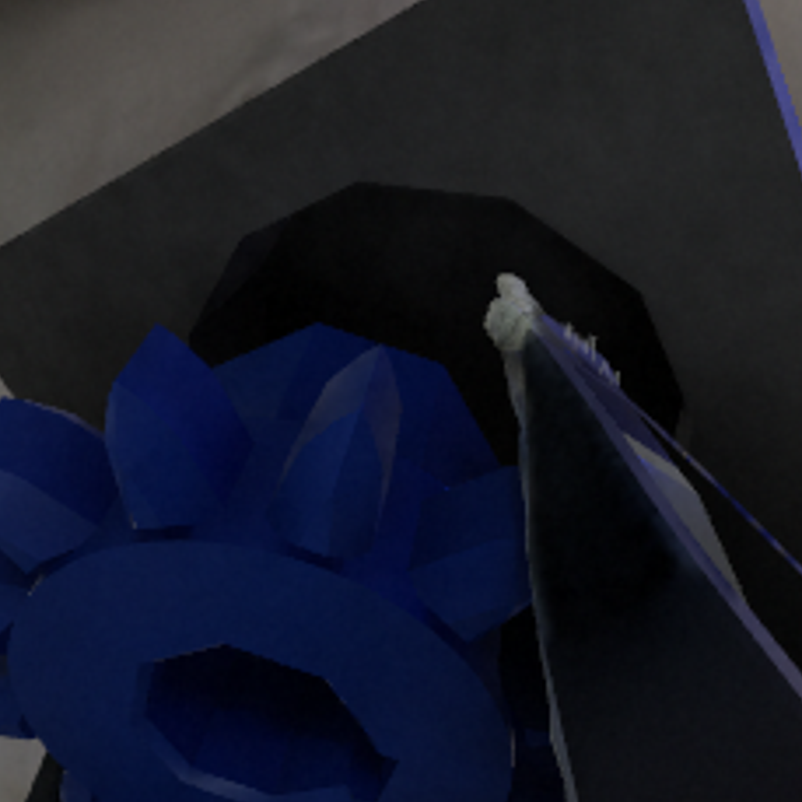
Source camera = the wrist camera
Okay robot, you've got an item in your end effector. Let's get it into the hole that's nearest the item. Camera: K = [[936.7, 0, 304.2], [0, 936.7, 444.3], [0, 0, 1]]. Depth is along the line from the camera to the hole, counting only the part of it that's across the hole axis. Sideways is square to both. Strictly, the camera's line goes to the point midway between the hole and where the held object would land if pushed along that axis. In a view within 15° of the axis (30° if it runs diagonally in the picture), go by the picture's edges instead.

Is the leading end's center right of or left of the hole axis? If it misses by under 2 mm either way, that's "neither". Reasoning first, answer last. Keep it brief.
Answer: Leading end at (340, 459), hole at (416, 433)
Gap along the axis ≈ 4.1 mm
Pushed straight in, it lands at (355, 435)
Its miss has a component of 52.2 px left
Scale that way ≈ 10.9 px/mm
Offset = 52.2 / 10.9 = 4.8 mm
So: Left

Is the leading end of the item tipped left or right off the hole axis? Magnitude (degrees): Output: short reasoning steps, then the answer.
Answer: Leading end at (340, 459)
30 mm back along its center line: (249, 735)
If it were straight, that would be at (188, 705)
The difference has a component of 66.9 px right
At about 15.39 px/mm, that's 66.9 / 15.39 = 4.3 mm
Its back end leans asin(4.3 / 30) = 8° that way, so its leading end points left
So: 8° left

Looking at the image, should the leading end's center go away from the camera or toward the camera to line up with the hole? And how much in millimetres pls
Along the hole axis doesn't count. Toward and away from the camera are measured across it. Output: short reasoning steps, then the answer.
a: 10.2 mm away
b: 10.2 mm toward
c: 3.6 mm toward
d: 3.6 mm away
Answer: Leading end at (340, 459), hole at (416, 433)
Gap along the axis ≈ 4.1 mm
Pushed straight in, it lands at (355, 435)
Its miss has a component of 31.8 px away from the camera
Scale that way ≈ 8.78 px/mm
Offset = 31.8 / 8.78 = 3.6 mm
So: c

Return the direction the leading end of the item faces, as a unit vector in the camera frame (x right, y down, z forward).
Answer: [0.23, -0.59, 0.78]

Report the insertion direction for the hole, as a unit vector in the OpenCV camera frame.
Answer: [0.36, -0.52, 0.77]

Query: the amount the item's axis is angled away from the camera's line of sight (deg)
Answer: 39

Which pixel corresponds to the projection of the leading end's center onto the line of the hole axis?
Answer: (403, 458)
